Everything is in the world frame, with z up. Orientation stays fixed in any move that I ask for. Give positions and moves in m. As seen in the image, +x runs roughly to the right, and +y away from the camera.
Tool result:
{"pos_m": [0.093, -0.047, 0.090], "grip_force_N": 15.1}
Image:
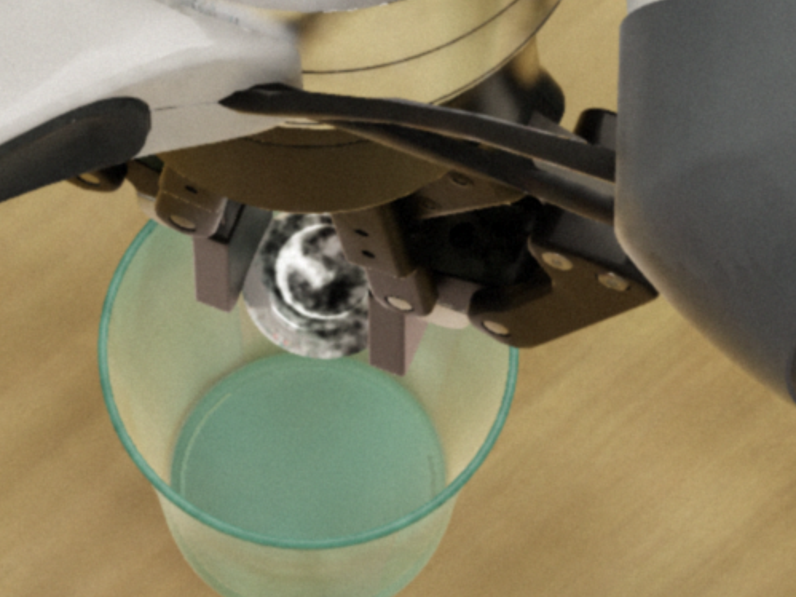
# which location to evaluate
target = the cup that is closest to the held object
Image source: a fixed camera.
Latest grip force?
15.1 N
